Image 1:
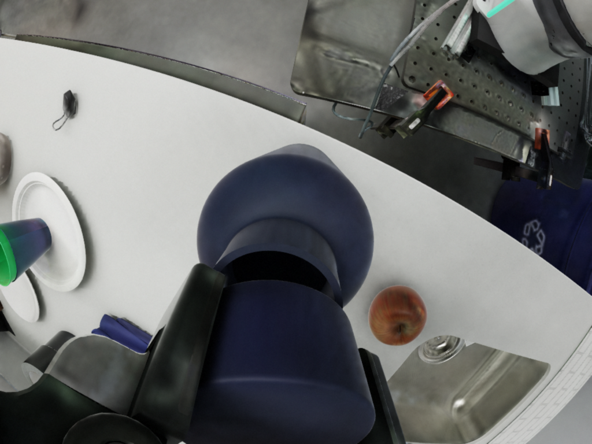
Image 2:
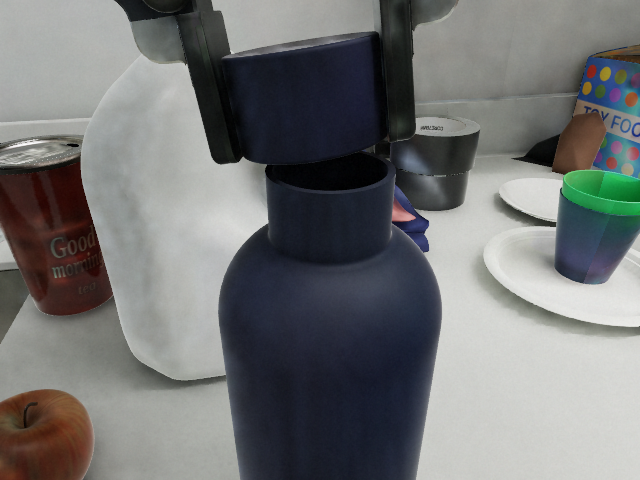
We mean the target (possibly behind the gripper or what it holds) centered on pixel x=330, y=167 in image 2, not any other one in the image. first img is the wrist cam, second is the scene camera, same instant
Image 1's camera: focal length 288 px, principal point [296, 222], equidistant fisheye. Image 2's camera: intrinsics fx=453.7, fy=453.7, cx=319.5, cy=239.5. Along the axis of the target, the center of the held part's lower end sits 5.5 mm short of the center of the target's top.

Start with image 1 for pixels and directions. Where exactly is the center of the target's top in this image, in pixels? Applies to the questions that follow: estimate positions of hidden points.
[272, 308]
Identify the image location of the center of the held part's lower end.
[269, 344]
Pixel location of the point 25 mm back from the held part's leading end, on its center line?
[268, 431]
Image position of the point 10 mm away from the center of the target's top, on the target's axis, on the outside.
[267, 332]
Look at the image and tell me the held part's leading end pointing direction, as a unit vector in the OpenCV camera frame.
[-0.05, -0.40, 0.91]
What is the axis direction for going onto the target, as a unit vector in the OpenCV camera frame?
[0.04, -0.29, 0.96]
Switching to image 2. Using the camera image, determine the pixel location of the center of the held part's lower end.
[315, 141]
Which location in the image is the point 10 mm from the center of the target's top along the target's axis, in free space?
[330, 132]
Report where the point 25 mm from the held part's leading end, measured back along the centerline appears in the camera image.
[300, 48]
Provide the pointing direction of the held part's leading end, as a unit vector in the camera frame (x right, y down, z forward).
[0.15, 0.89, 0.44]
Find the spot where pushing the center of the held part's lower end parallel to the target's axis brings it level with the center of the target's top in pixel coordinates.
[315, 160]
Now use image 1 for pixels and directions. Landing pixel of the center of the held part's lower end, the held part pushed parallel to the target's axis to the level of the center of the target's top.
[271, 331]
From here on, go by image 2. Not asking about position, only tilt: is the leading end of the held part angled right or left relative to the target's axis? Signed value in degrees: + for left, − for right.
-8
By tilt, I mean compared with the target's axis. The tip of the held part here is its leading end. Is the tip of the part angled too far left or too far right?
Too far right
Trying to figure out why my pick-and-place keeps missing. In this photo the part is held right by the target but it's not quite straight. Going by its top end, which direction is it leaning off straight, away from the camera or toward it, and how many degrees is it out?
Away from the camera, 2°
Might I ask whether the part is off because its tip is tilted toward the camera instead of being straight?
Yes
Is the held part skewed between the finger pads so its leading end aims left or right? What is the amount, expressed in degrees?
0 degrees
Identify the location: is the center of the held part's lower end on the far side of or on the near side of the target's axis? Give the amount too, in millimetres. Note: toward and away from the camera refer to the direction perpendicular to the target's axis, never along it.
far side, 6 mm
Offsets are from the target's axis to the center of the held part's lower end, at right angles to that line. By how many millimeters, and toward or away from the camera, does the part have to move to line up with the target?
6 mm toward the camera.
